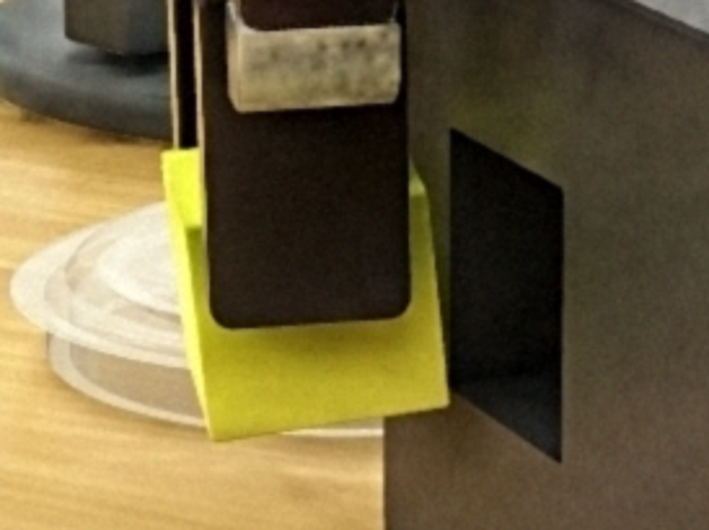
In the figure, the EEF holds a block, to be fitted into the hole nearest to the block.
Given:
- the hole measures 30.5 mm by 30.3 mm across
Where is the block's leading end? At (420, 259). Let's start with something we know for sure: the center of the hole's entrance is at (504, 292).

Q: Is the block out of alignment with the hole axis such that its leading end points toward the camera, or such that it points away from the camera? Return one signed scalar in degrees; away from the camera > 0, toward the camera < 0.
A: -15.7

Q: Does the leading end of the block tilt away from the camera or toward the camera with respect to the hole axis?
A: toward
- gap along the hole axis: 5 mm
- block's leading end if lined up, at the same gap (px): (465, 296)

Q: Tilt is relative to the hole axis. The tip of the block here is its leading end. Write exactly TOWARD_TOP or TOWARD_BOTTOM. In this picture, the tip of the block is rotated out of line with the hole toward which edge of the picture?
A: TOWARD_TOP
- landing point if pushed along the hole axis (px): (458, 255)

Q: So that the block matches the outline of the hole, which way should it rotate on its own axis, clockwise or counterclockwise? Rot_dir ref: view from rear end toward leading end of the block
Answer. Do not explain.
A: counterclockwise

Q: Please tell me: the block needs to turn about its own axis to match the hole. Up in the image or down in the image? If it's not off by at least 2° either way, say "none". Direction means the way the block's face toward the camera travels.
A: up
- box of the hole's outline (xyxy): [449, 126, 563, 465]

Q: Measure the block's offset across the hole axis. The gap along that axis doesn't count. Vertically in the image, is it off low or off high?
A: High

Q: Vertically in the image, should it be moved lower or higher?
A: Lower
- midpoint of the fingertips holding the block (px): (298, 259)

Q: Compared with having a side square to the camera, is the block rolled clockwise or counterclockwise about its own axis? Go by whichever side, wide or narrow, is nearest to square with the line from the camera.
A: clockwise
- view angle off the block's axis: 83.7°
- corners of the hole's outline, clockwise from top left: (449, 126), (563, 188), (561, 465), (449, 388)

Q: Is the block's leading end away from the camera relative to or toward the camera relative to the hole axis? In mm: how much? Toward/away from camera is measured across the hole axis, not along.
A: 12 mm away

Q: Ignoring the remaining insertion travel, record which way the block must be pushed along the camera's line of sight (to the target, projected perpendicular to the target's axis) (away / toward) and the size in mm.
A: Toward, 12 mm
